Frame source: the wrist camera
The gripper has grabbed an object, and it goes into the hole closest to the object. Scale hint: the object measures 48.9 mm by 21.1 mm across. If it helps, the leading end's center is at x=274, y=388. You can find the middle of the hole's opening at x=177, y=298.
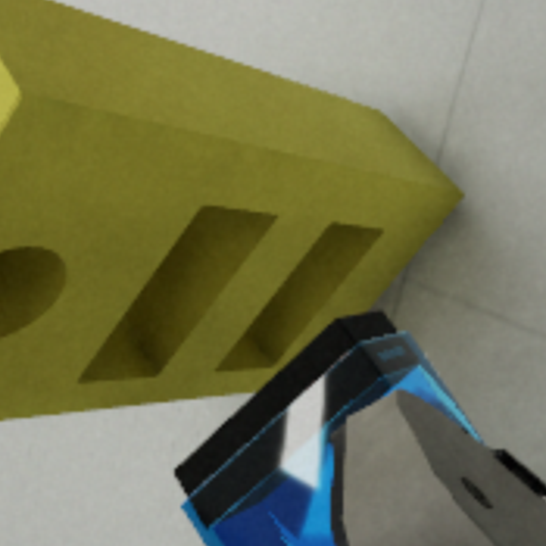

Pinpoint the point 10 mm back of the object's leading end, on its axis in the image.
x=305, y=434
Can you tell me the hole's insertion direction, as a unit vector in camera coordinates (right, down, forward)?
[-0.53, -0.62, 0.58]
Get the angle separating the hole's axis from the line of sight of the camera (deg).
60
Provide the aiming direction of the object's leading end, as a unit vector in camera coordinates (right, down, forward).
[-0.55, -0.72, 0.43]
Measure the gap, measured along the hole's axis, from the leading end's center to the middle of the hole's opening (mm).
32.9
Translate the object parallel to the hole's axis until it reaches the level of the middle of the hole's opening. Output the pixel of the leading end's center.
x=189, y=263
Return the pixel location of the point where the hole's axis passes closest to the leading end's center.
x=257, y=422
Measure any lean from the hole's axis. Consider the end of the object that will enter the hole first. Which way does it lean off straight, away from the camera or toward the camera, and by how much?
Toward the camera, 10°
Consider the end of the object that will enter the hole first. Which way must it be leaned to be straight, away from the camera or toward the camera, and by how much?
Away from the camera, 10°
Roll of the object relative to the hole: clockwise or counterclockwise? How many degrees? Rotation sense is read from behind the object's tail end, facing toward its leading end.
2 deg clockwise
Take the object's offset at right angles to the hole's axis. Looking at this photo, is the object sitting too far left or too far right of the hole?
It's sitting too far right.
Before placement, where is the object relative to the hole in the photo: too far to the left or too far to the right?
It's too far to the right.
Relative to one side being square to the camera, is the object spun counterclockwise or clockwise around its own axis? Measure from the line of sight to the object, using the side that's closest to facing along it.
Counterclockwise
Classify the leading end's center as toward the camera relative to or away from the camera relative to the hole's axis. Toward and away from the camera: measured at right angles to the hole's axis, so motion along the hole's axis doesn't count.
Toward
